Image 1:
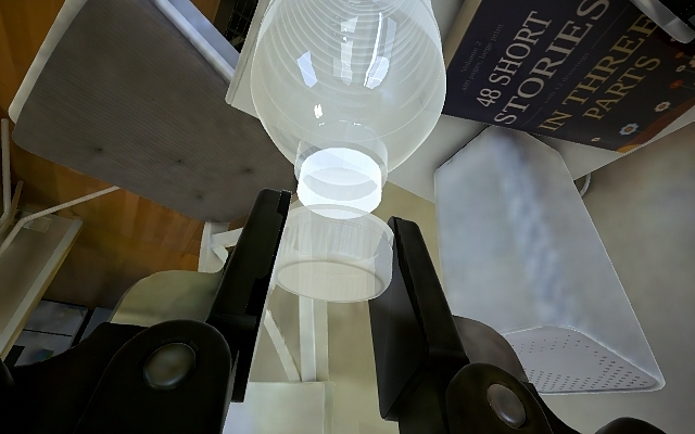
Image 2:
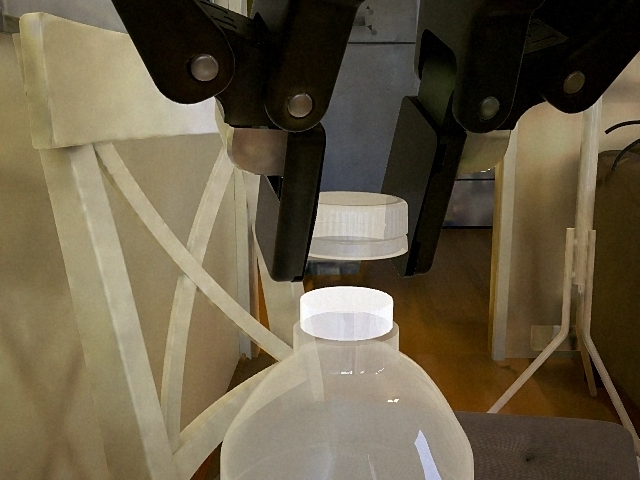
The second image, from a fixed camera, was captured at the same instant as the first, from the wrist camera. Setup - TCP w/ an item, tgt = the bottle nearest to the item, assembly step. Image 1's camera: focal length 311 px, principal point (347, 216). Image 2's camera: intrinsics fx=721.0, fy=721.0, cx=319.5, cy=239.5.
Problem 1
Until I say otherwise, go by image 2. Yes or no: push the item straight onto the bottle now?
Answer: Yes. It's lined up and straight, so push it straight on.

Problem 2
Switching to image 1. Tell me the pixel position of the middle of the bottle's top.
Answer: (339, 196)

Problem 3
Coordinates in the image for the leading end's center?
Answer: (334, 237)

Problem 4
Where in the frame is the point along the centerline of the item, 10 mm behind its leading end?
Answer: (330, 277)

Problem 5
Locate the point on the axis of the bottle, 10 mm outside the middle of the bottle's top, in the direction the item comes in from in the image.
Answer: (336, 229)

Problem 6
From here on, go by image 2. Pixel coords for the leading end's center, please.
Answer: (347, 247)

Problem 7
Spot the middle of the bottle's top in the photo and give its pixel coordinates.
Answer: (346, 298)

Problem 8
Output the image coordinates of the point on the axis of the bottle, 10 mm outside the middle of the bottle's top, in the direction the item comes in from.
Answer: (346, 257)

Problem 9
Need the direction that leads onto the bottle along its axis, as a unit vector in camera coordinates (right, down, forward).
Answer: [0.00, 0.98, 0.21]

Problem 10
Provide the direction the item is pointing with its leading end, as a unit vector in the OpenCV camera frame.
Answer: [-0.02, 0.98, 0.19]

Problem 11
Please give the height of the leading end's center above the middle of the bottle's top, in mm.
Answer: 12.4 mm

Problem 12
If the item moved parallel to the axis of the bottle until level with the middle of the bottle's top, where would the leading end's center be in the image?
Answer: (347, 298)

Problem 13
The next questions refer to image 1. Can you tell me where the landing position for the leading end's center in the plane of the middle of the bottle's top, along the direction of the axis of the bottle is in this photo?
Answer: (338, 195)
